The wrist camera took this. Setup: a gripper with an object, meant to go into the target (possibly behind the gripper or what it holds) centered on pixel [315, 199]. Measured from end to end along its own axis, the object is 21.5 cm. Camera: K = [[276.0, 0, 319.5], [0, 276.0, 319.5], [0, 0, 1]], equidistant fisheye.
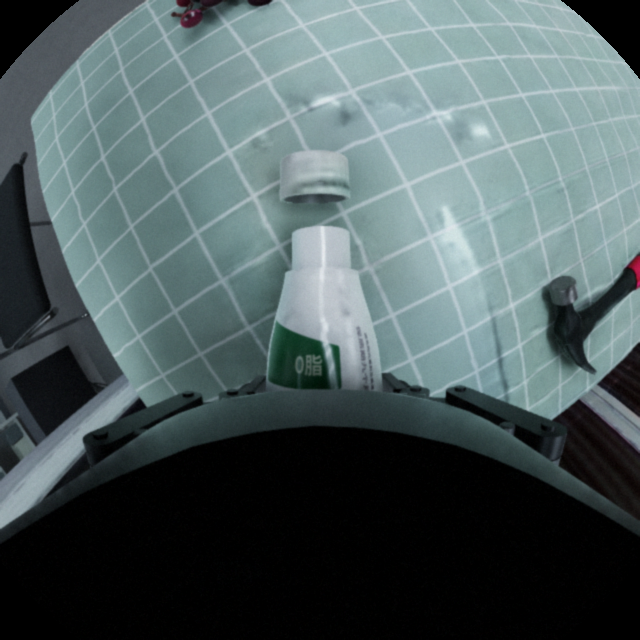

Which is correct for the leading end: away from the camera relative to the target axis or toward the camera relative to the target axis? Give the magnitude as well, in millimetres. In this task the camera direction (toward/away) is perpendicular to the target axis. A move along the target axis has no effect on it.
Hard to tell from this view: probably between 18.0 mm toward and 2.0 mm toward. A closer look or another angle would help.
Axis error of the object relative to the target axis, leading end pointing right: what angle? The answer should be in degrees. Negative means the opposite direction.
0
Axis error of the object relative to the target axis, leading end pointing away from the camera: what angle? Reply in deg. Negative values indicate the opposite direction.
14
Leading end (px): [320, 234]
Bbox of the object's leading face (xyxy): [292, 226, 349, 240]
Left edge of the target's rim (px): [283, 200]
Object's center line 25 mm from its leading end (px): [321, 281]
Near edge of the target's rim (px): [314, 193]
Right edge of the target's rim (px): [346, 198]
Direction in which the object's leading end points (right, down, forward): [-0.02, -1.00, -0.05]
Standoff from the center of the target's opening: 19.5 mm
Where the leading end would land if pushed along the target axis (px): [319, 197]
